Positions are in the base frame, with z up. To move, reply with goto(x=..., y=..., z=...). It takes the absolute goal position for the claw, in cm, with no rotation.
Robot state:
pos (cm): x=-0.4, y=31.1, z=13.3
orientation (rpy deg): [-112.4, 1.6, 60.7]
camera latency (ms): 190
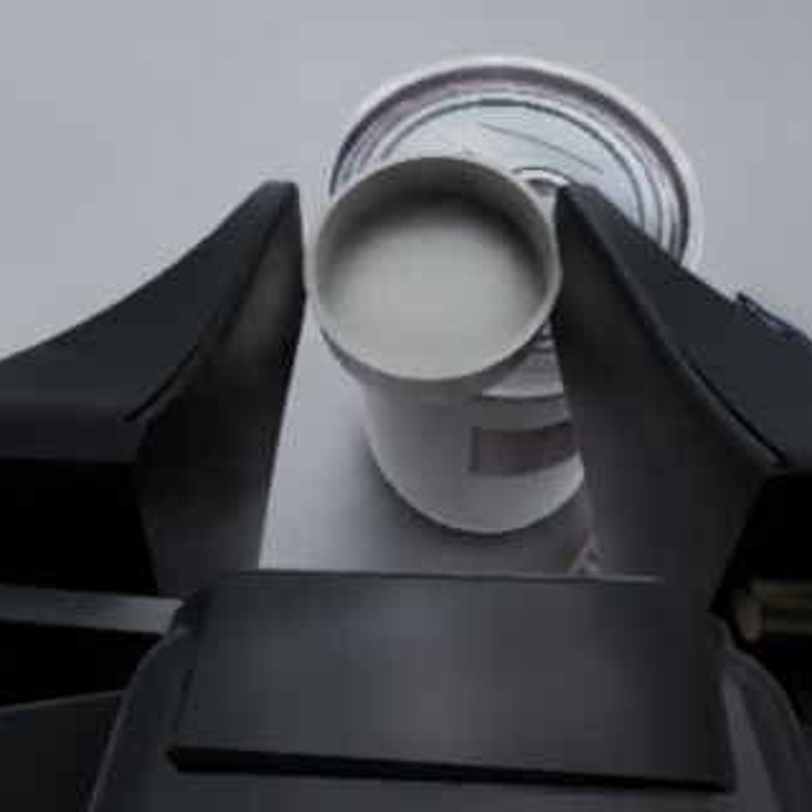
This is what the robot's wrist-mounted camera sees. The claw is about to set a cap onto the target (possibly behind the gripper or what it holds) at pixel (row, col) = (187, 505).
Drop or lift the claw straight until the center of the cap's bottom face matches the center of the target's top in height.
goto(x=-0.4, y=31.1, z=12.5)
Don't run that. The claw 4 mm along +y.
goto(x=-0.4, y=31.5, z=13.3)
